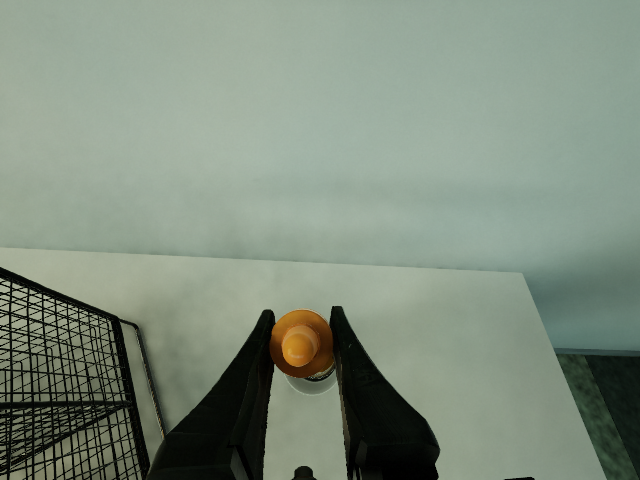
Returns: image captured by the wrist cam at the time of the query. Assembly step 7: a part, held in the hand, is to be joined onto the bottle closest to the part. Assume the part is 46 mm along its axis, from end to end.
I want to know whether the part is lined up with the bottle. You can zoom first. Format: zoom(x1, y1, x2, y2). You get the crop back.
zoom(230, 270, 350, 390)
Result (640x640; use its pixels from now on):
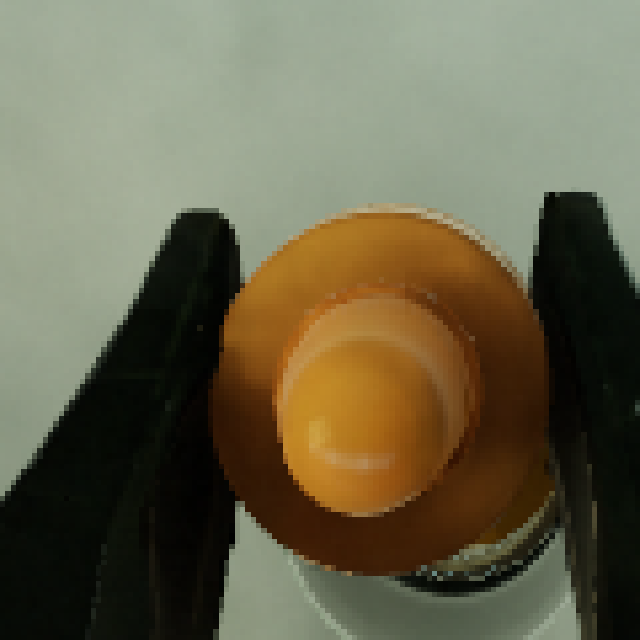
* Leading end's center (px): [389, 366]
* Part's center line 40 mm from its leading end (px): [369, 426]
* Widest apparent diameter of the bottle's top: 219 px
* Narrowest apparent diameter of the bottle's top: 199 px
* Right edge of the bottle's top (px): [566, 433]
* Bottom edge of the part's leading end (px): [385, 541]
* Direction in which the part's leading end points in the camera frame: [-0.03, 0.27, 0.96]
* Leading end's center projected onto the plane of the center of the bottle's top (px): [385, 417]
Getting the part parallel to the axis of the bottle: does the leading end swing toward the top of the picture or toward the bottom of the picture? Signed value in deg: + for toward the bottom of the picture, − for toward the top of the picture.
14
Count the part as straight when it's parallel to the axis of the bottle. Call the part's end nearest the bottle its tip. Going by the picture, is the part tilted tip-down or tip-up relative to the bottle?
tip-up
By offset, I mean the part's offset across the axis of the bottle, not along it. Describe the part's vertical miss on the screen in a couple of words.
Too far up
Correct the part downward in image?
Yes
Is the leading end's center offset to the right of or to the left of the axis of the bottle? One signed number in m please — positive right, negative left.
-0.010
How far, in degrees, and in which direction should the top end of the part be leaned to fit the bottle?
2° to the right
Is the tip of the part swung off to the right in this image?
Yes.
